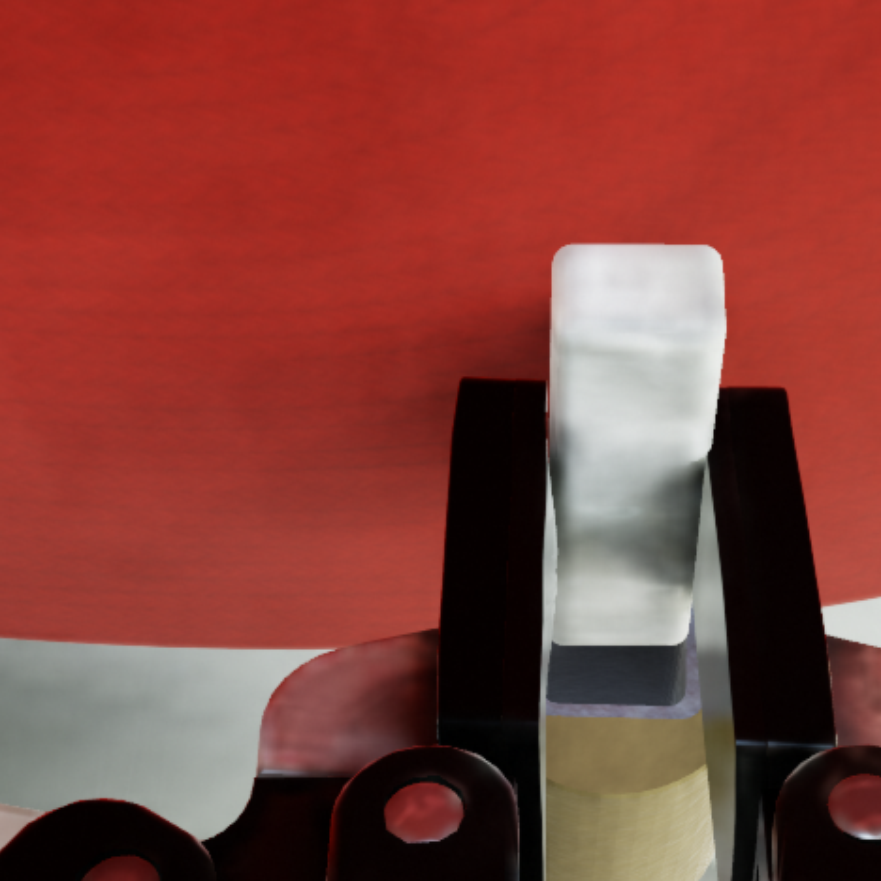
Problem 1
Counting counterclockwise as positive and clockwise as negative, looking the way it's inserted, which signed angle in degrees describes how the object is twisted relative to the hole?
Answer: 1.8°
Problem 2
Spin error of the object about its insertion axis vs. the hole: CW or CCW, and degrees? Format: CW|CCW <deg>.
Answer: CCW 1.8
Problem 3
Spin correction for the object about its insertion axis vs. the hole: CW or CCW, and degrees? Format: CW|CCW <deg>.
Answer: CW 1.8
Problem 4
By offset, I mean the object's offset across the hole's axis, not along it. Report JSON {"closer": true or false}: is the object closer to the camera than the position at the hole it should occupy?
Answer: {"closer": true}
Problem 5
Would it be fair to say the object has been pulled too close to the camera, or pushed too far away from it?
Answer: pulled
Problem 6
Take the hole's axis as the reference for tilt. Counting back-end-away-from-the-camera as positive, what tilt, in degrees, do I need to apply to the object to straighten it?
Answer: -4.6 degrees
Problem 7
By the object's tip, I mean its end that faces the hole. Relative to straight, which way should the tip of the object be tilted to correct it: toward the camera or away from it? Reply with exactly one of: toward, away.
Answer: away
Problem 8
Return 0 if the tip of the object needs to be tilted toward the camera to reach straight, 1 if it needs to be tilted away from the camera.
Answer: 1
